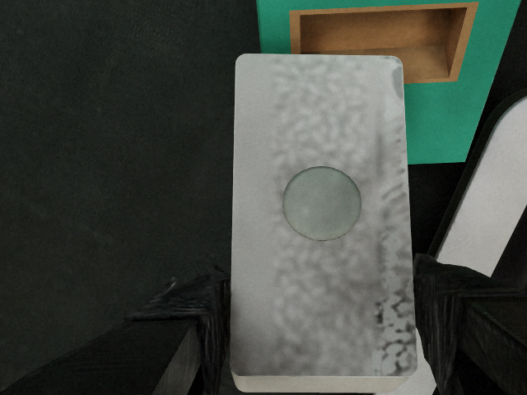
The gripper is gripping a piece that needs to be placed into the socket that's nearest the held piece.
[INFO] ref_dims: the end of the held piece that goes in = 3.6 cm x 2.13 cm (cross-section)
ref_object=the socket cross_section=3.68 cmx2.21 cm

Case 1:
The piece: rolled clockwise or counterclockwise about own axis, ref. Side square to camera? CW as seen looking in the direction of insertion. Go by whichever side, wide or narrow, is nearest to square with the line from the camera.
Clockwise
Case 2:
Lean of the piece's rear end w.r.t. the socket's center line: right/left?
Left
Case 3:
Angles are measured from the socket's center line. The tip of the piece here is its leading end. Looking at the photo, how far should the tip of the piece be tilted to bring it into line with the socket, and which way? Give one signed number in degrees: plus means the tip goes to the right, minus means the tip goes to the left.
-3.3°
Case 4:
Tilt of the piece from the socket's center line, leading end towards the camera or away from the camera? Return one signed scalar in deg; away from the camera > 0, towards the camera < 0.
-8.1
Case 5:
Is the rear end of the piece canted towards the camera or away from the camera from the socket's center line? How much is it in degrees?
Away, 8.1°
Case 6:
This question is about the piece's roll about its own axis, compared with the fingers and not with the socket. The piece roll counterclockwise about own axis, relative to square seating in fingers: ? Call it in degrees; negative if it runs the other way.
-1.3
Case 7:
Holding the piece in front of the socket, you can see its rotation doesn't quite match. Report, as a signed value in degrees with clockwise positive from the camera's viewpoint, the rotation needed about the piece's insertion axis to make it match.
-3.0 degrees
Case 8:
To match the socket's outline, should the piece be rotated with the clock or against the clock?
against
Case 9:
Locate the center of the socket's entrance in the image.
x=379, y=48
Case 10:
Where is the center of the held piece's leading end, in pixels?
x=316, y=82
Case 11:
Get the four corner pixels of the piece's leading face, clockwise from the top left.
x=237, y=51, x=401, y=55, x=385, y=108, x=241, y=105
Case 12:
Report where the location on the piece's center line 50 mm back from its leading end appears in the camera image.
x=318, y=290
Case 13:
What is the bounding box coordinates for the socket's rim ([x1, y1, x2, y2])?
[299, 7, 467, 84]
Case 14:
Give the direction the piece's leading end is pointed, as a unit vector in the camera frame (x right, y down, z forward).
[0.00, -0.97, 0.25]
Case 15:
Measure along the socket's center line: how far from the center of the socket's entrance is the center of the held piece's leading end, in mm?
9 mm
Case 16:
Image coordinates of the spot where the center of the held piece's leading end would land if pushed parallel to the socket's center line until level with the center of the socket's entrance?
x=314, y=53
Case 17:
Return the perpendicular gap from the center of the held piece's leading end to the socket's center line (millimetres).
15 mm
